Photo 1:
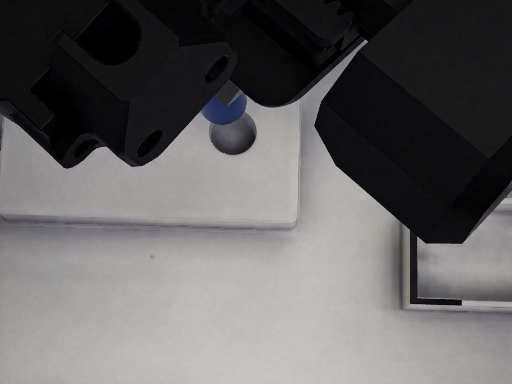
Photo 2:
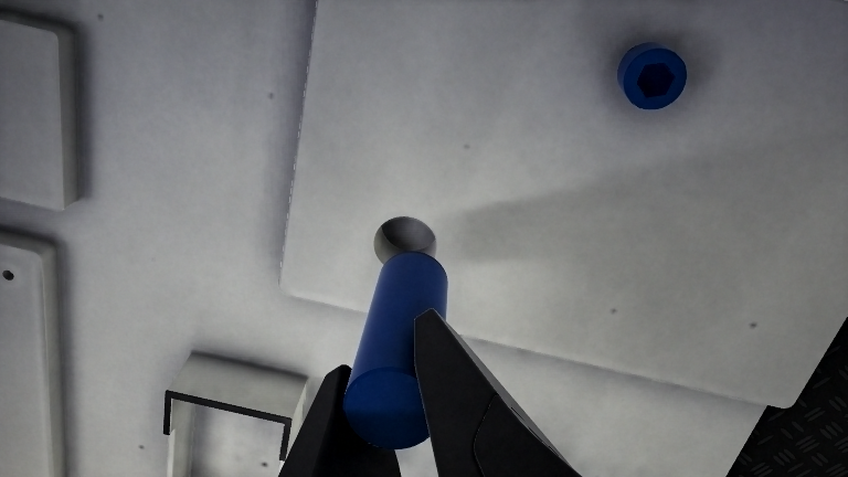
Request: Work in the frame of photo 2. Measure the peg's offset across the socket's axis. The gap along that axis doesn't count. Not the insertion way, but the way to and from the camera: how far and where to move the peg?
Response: 3.2 mm farther from the camera
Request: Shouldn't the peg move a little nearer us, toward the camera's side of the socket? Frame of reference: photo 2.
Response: No
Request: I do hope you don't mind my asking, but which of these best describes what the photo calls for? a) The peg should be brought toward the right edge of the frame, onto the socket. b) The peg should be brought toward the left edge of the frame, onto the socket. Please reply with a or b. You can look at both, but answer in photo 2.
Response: b
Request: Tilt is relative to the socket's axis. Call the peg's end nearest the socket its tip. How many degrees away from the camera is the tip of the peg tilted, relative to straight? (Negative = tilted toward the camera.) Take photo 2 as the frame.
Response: 4.7°
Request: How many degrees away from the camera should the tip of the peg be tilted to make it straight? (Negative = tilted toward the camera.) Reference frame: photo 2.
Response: -4.7°
